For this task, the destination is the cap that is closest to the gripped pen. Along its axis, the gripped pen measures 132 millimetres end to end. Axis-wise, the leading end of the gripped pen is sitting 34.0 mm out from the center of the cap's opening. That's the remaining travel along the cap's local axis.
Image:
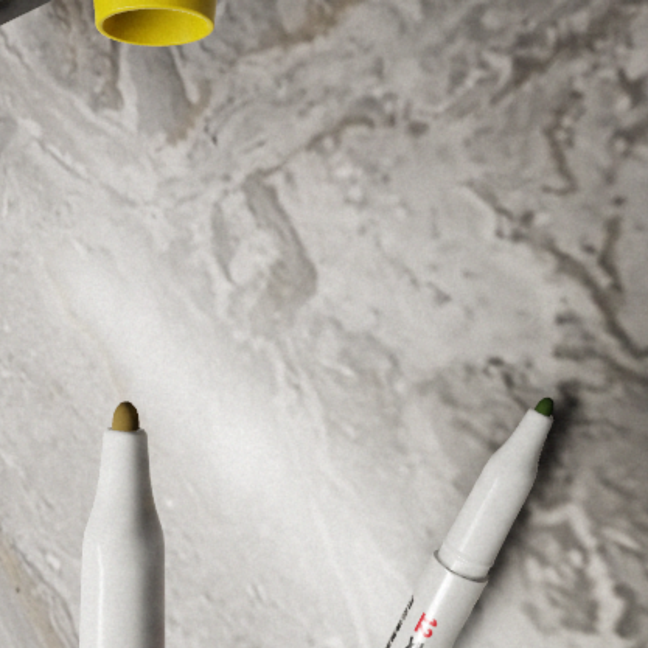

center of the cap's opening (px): (155,27)
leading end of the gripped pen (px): (126,400)
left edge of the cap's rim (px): (102,26)
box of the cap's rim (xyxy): [102, 9, 207, 44]
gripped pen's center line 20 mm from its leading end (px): (122,606)
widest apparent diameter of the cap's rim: 104 px
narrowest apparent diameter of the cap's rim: 35 px
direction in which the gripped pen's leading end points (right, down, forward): [0.02, -0.99, -0.15]
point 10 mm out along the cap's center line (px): (154,141)
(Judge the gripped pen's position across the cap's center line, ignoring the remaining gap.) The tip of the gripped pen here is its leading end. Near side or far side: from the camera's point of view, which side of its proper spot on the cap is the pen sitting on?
Near side
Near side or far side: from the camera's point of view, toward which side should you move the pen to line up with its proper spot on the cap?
Far side
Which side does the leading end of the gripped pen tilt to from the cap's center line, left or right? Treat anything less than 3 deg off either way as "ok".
ok
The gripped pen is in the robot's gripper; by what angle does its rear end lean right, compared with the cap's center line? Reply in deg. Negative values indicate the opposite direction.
-0.7
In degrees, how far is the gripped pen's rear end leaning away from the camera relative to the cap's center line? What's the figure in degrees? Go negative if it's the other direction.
1.1
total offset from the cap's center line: 3.6 mm
